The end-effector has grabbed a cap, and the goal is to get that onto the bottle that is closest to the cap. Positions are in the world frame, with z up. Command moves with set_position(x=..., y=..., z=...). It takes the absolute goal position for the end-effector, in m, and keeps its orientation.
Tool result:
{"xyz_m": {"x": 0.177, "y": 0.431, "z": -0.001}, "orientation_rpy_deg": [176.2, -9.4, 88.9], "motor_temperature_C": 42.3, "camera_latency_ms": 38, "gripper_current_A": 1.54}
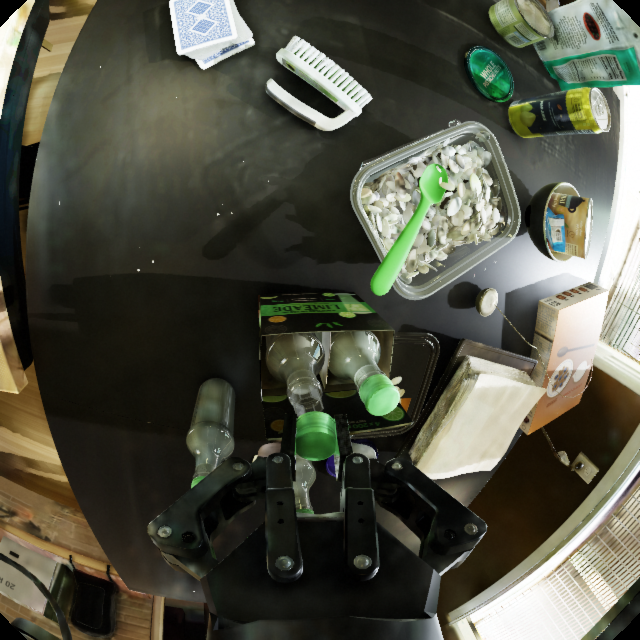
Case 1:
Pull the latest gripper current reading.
1.54 A
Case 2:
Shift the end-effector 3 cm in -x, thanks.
set_position(x=0.147, y=0.431, z=-0.001)
